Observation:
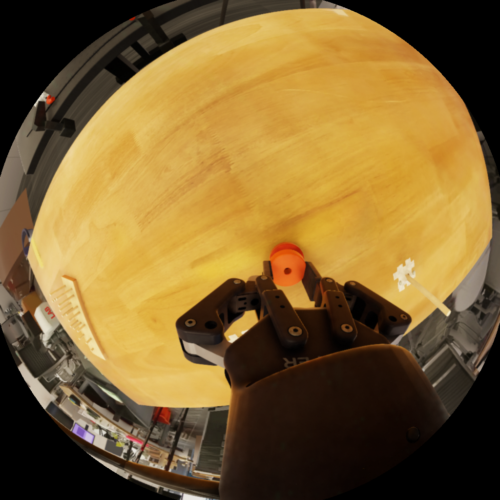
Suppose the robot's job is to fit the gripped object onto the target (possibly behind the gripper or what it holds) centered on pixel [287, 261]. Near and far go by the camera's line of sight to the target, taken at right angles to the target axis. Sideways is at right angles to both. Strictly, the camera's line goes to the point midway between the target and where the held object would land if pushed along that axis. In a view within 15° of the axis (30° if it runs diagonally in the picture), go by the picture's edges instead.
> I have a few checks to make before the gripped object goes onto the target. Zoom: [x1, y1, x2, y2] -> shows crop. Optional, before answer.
[210, 210, 310, 310]
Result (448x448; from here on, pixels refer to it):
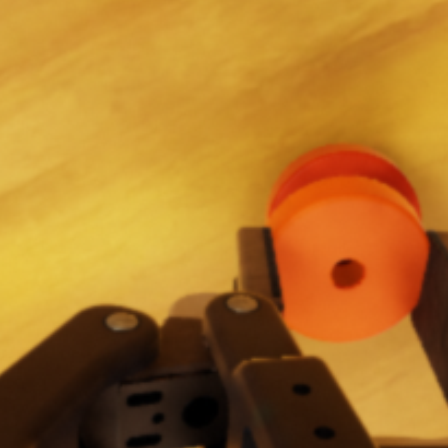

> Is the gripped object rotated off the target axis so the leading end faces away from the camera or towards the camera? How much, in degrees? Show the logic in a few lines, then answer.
Leading end at [341, 250]
10 mm back along its center line: [347, 274]
If it were straight, that would be at [348, 267]
The difference has a component of 6.3 px away from the camera
At about 4.39 px/mm, that's 6.3 / 4.39 = 1.4 mm
Its back end leans asin(1.4 / 10) = 8° that way, so its leading end points towards the camera
So: 8° towards

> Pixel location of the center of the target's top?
[345, 228]

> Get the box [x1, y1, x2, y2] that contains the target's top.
[267, 152, 422, 300]

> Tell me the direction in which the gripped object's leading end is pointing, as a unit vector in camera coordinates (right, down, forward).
[0.05, -0.42, 0.91]

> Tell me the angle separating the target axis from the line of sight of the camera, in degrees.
21

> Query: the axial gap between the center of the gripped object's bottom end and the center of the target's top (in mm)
11.0

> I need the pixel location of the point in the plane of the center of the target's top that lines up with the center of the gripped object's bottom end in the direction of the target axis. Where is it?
[334, 233]

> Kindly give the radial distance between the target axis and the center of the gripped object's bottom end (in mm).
2.8
